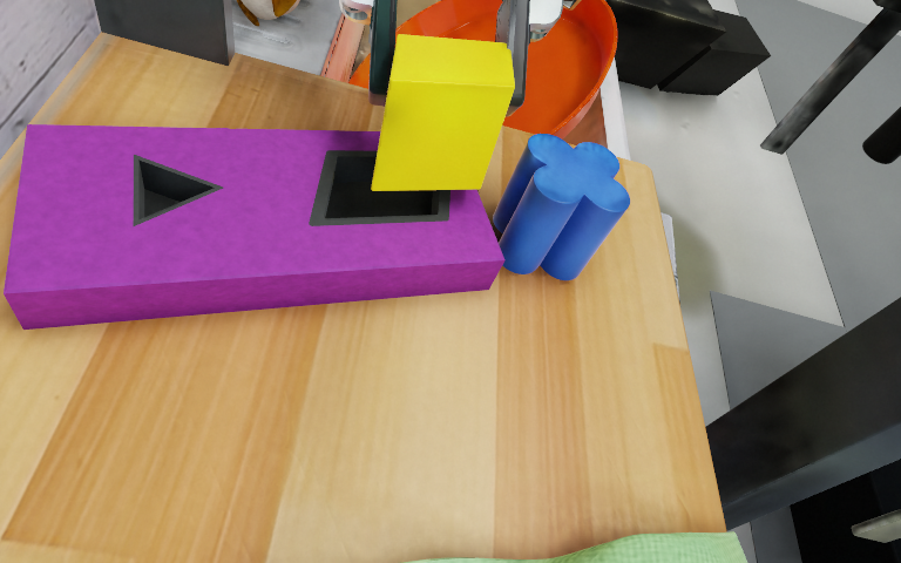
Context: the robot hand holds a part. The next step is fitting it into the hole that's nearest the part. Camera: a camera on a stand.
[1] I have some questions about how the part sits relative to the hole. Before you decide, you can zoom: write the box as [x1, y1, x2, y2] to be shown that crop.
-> [320, 0, 620, 300]
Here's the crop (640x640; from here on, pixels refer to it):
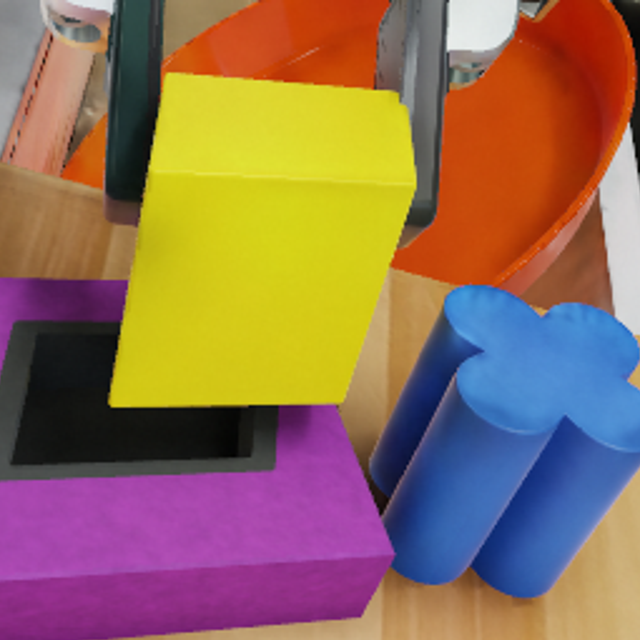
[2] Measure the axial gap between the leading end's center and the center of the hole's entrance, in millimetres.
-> 8.4 mm
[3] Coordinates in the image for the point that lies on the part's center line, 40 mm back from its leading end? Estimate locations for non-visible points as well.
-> [289, 128]
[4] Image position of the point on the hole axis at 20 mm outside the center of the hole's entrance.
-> [166, 304]
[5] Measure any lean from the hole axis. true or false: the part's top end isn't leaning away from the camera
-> false
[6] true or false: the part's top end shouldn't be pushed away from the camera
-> true
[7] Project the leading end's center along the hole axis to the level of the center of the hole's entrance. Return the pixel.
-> [221, 388]
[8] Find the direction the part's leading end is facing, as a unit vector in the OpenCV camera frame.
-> [-0.23, 0.67, 0.71]
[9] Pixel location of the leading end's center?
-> [233, 352]
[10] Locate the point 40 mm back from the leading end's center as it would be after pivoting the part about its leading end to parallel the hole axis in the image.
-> [299, 147]
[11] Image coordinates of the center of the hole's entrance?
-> [143, 395]
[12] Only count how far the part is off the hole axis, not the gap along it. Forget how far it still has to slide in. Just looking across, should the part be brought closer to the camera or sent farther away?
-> closer
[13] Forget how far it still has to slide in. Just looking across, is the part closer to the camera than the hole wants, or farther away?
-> farther away
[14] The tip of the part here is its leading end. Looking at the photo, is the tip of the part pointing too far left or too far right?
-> It's pointing too far right.
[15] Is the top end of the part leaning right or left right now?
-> Left
